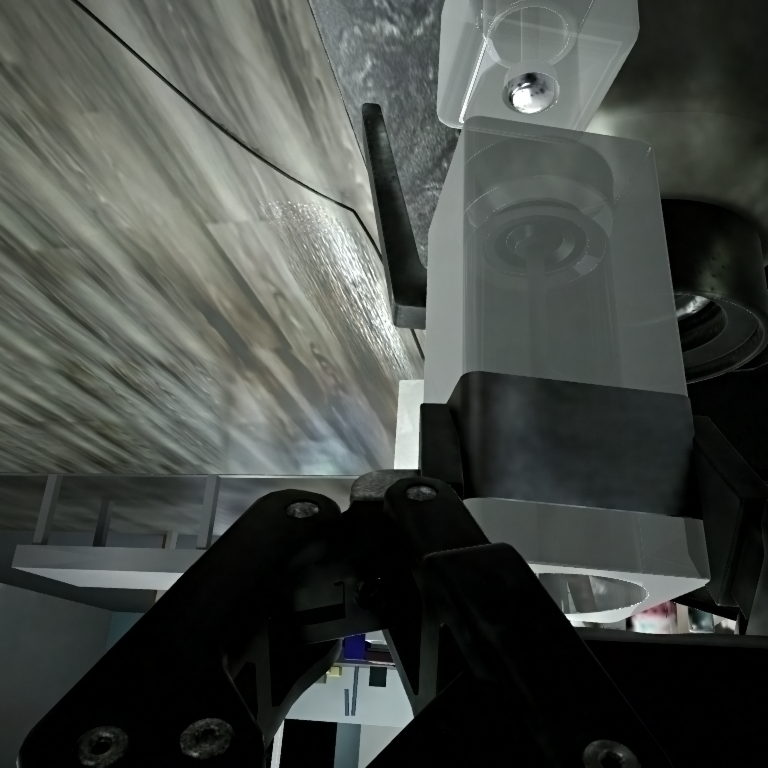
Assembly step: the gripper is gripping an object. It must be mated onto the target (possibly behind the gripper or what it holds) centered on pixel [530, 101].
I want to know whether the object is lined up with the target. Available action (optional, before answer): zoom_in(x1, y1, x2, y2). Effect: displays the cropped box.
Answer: zoom_in(310, 0, 720, 410)
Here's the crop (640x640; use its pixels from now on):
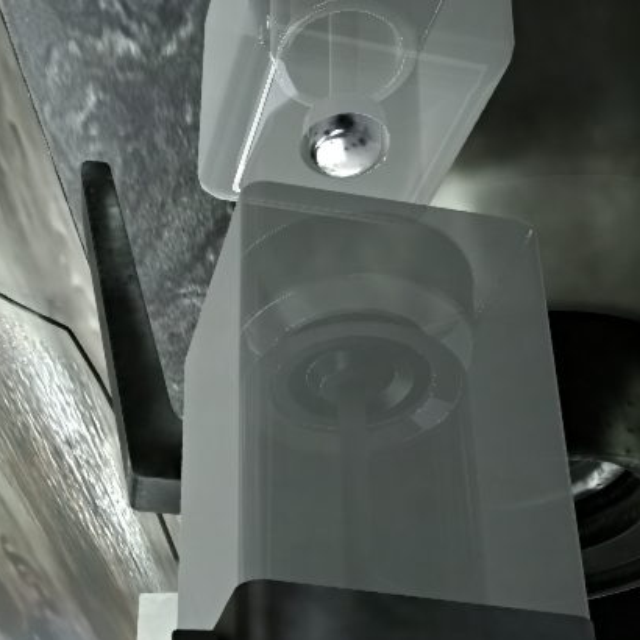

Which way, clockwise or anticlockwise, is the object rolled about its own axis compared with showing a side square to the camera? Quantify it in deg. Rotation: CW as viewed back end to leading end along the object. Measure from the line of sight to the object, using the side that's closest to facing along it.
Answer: clockwise, 20°

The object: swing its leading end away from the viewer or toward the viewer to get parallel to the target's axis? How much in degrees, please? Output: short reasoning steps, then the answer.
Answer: If it were straight, the object would be seen about 53° from end-on
It's seen about 50° from end-on
Its back end leans 53 - 50 = 3° toward the viewer, so its leading end points away from the viewer
=> toward, 3°

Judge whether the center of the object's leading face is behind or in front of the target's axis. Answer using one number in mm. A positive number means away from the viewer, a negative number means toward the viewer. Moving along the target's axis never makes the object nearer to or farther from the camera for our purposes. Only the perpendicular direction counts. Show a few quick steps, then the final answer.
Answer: Leading end at [346, 299], target at [344, 159]
Gap along the axis ≈ 34.2 mm
Pushed straight on, it lands at [345, 141]
Its miss has a component of 17.8 px toward the viewer
Scale that way ≈ 4.0 px/mm
Offset = 17.8 / 4.0 = 4.4 mm
=> -4.4

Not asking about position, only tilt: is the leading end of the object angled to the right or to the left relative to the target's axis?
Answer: left

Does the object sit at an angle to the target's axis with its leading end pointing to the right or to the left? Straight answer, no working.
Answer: left
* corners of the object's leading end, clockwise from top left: [244, 173], [543, 219], [428, 399], [181, 365]
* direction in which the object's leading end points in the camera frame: [0.05, -0.89, 0.45]
